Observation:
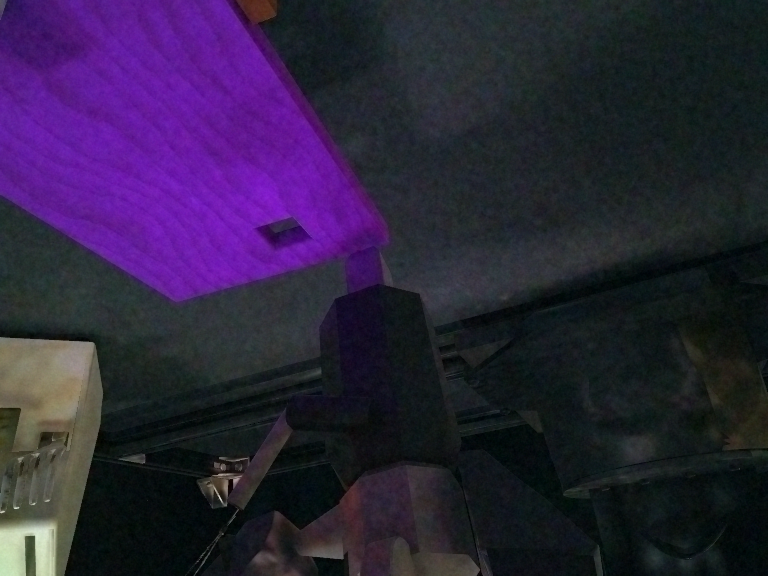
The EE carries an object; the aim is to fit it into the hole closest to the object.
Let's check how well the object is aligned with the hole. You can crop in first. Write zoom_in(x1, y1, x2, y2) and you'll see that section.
zoom_in(140, 160, 470, 490)
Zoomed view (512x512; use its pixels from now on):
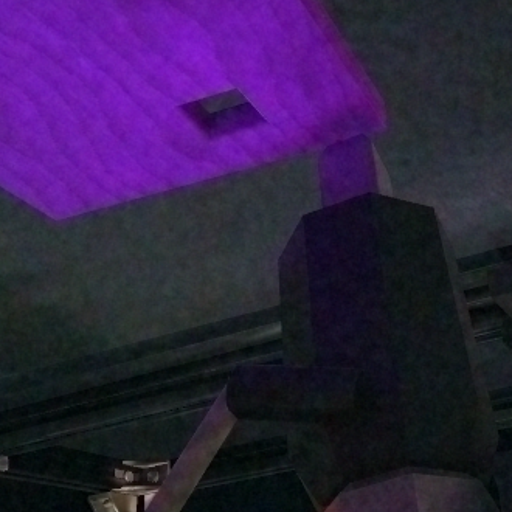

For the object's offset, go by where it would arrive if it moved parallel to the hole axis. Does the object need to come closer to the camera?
Yes.

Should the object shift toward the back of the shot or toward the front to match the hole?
Toward the front

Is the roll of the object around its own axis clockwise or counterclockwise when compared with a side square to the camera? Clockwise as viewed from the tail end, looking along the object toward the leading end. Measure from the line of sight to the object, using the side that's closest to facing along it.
Counterclockwise

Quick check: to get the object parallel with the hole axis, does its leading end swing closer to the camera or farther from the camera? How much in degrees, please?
Closer, 16°
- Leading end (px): (351, 152)
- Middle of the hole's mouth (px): (222, 116)
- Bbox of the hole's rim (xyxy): [175, 90, 267, 140]
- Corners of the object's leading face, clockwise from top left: (321, 144), (364, 129), (380, 159), (339, 174)
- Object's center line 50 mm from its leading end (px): (387, 394)
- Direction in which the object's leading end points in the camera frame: [-0.12, -0.71, 0.70]
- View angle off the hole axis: 56°
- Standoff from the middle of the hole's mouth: 6 mm
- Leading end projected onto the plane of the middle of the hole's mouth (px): (348, 124)
